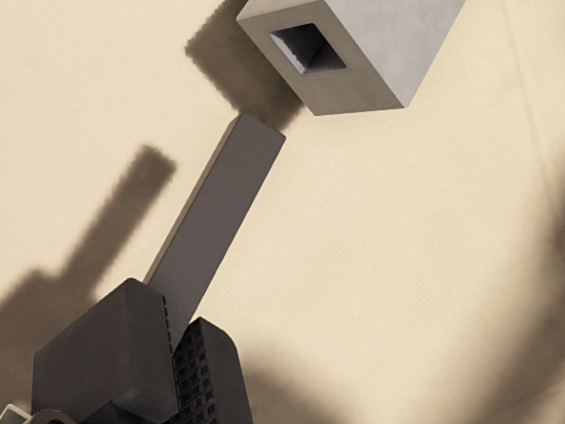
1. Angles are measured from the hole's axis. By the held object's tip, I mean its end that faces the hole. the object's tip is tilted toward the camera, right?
yes

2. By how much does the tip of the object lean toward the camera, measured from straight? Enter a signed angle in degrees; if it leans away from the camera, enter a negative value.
11°

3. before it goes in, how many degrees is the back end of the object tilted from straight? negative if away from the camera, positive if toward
-11°
